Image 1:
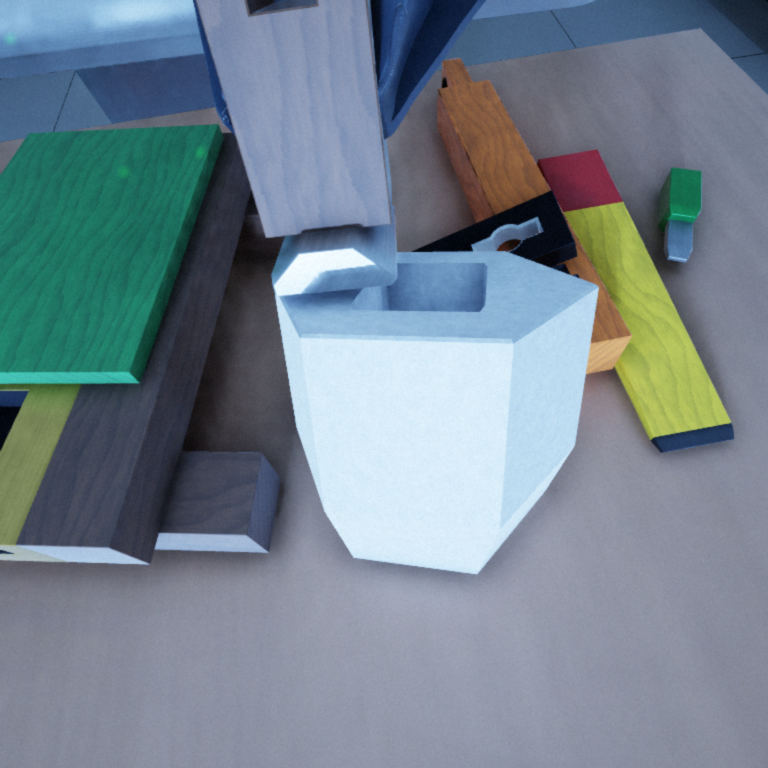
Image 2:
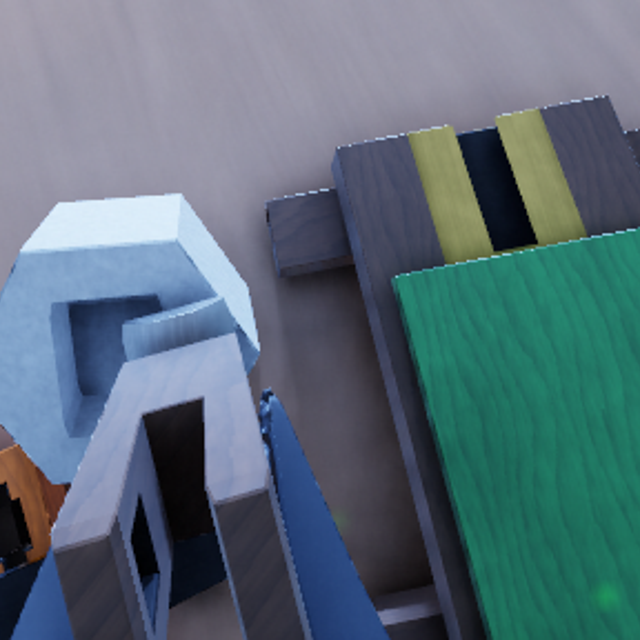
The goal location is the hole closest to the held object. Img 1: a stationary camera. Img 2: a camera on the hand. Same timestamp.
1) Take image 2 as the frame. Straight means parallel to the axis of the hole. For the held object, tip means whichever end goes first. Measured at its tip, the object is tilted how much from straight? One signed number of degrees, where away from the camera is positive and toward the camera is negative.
+14.3°
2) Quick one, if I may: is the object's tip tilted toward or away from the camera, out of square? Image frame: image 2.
Away
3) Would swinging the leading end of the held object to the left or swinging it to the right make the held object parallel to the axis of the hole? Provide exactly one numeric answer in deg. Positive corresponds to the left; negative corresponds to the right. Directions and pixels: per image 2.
+2.1
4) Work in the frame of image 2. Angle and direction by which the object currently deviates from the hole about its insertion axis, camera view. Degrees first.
9.9° counterclockwise
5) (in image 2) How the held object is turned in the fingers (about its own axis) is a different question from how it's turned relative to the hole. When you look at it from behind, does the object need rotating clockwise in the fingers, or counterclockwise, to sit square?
clockwise
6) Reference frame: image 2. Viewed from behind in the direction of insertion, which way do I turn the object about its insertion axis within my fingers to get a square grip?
Clockwise
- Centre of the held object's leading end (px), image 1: (341, 254)
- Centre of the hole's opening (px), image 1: (425, 283)
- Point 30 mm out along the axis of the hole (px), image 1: (422, 136)
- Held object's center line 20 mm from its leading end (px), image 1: (324, 165)
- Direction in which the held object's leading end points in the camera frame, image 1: [0.12, 0.74, 0.66]
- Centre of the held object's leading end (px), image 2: (191, 380)
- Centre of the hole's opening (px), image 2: (112, 367)
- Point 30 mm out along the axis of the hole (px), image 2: (92, 448)
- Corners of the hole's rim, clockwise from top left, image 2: (47, 302), (160, 293), (173, 428), (65, 438)
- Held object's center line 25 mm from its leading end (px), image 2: (190, 420)
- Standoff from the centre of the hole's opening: 6 mm
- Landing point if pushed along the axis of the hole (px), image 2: (192, 366)
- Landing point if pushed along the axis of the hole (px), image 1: (343, 281)
